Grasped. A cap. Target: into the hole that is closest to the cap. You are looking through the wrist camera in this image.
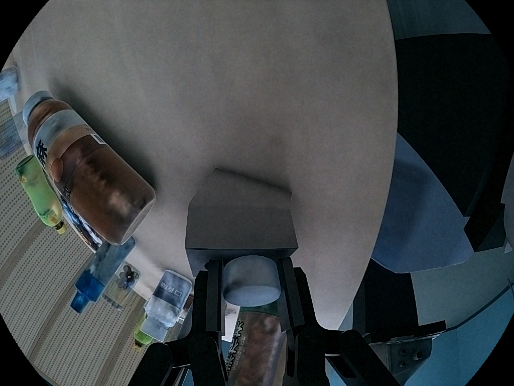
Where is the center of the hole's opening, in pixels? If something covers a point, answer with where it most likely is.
(232, 266)

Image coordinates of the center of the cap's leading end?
(250, 269)

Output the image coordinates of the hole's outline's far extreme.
(234, 273)

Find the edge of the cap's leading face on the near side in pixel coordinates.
(250, 254)

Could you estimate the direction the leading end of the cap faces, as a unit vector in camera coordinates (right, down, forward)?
[-0.09, -0.60, 0.80]

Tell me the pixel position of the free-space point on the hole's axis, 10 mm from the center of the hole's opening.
(233, 282)

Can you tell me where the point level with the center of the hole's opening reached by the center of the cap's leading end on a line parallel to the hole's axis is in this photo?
(249, 262)

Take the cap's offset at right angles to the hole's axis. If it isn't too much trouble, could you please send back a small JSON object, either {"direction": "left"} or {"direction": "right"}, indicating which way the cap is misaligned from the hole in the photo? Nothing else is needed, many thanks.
{"direction": "right"}

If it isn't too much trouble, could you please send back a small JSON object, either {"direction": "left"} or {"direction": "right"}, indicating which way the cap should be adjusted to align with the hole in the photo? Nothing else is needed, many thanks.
{"direction": "left"}

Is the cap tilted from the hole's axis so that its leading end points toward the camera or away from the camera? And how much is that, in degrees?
away, 15°

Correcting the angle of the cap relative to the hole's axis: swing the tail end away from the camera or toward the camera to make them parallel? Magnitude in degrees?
away, 15°

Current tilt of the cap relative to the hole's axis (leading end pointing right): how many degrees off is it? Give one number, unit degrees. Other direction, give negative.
1

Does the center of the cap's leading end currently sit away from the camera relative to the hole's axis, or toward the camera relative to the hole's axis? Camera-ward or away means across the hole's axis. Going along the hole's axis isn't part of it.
toward

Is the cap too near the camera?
Yes
